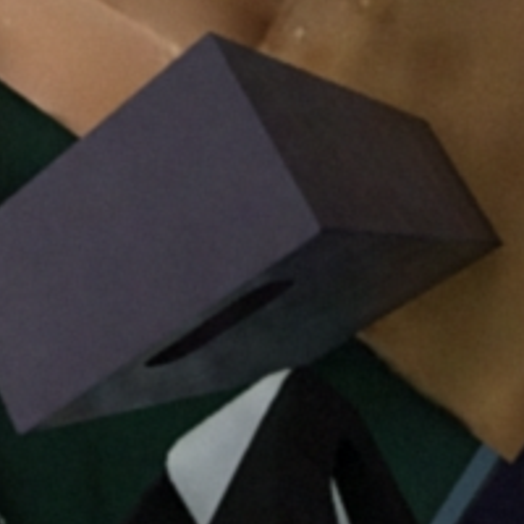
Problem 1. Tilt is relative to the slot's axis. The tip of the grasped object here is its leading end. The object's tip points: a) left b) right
a
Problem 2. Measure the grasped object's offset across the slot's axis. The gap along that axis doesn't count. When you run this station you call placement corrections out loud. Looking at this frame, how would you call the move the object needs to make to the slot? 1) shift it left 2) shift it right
2
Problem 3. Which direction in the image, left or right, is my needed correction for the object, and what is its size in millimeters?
Right, 5.1 mm
